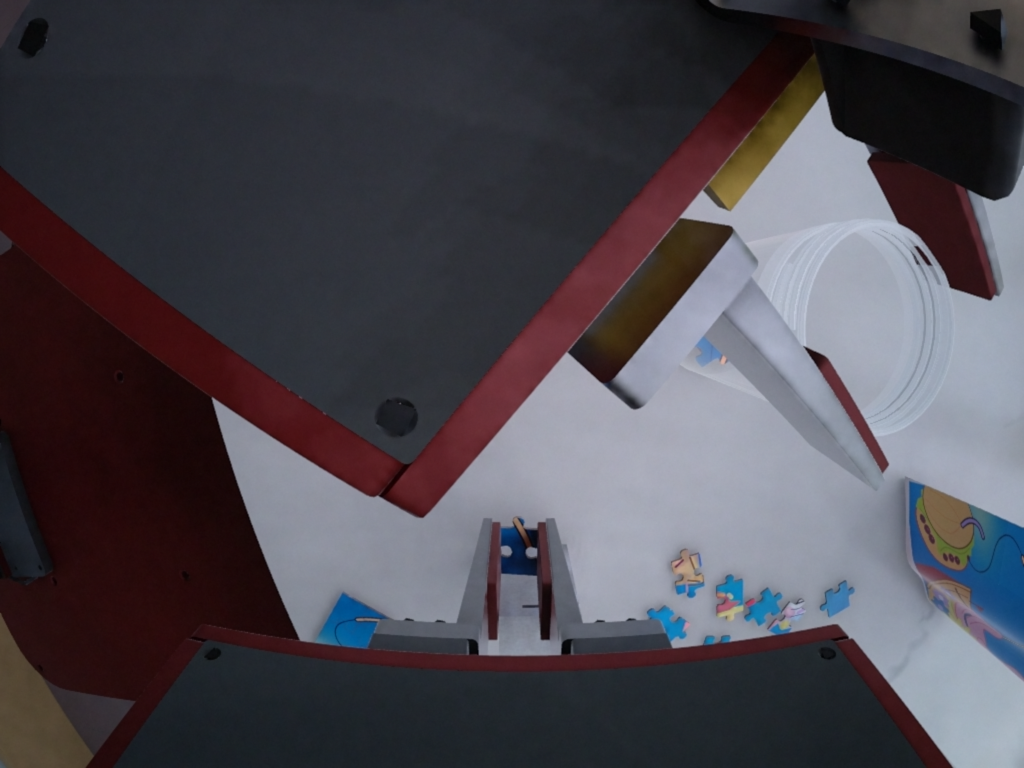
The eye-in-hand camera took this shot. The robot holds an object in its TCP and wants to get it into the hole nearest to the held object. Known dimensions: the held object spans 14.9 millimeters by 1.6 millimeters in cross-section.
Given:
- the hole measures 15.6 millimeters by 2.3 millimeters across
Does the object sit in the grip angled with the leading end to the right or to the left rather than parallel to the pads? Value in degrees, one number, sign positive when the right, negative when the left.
0
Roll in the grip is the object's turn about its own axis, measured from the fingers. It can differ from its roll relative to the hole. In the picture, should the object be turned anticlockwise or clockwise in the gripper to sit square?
anticlockwise
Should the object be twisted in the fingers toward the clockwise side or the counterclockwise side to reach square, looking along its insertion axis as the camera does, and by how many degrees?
the counterclockwise side, 7 degrees
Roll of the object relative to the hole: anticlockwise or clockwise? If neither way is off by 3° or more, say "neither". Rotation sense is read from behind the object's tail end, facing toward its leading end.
clockwise
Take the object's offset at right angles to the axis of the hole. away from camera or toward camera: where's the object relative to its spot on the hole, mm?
away from camera, 8 mm
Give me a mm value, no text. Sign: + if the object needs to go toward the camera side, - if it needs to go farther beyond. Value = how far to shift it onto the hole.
8
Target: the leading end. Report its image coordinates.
[518, 574]
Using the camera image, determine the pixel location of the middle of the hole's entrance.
[543, 606]
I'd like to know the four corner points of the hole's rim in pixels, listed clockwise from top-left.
[522, 604], [563, 603], [563, 606], [522, 608]
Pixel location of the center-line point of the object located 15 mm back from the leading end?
[518, 540]
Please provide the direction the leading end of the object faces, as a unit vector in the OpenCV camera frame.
[0.01, 0.98, 0.20]
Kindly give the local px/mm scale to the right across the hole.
2.7
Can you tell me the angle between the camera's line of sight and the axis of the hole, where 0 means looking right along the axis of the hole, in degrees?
57
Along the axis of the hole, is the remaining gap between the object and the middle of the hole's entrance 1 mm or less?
no
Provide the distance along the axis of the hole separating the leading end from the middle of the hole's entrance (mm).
10
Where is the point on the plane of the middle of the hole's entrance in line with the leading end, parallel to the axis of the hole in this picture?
[519, 595]
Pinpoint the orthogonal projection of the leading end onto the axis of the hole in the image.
[543, 584]
